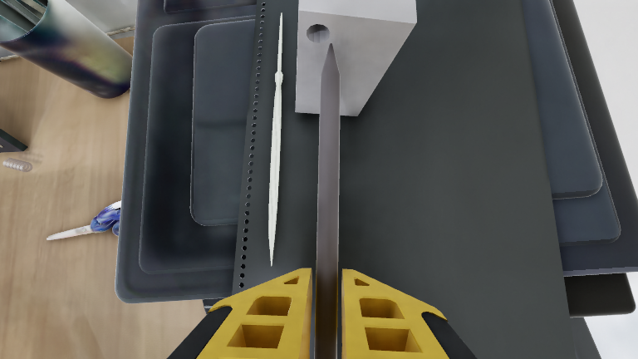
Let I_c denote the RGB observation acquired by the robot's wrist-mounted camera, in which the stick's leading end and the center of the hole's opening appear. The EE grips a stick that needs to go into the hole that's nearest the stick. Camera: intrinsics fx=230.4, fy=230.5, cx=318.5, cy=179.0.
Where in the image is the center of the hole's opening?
(318, 34)
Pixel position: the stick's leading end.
(330, 43)
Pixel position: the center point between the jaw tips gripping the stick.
(327, 276)
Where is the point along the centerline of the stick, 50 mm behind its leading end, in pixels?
(328, 160)
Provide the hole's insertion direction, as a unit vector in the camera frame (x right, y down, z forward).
[0.01, -0.98, 0.18]
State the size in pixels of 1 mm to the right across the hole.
2.4
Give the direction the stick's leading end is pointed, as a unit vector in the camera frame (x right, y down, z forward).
[0.02, -0.99, 0.10]
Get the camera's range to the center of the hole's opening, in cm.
11.2 cm
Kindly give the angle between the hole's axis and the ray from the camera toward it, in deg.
48 degrees
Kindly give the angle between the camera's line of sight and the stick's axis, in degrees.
54 degrees
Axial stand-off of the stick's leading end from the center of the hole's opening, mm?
2.1 mm
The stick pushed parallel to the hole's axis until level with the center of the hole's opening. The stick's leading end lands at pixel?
(330, 38)
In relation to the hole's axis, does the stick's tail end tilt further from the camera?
Yes
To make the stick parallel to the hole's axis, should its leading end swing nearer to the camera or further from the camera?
Further
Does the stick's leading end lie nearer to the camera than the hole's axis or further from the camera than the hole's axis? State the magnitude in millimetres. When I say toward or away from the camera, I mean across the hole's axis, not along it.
Further, 2.6 mm
